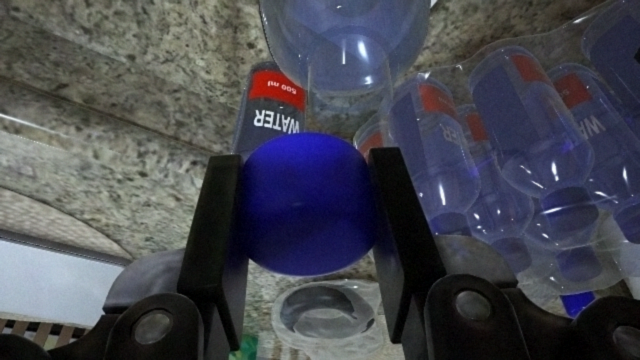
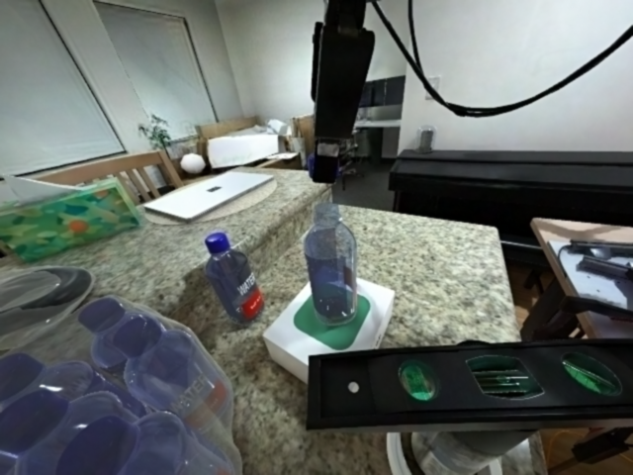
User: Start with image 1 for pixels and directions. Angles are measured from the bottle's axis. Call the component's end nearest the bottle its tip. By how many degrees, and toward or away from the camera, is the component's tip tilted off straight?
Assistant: 2 degrees, away from the camera.
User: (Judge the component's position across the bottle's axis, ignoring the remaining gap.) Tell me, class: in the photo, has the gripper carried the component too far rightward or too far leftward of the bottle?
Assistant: It has carried it too far leftward.
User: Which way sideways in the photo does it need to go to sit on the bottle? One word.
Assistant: right
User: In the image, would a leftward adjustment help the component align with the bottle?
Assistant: No
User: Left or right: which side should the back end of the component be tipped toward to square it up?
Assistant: Left
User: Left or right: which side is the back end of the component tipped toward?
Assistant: Right
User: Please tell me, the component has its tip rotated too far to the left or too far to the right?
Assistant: Too far to the left.
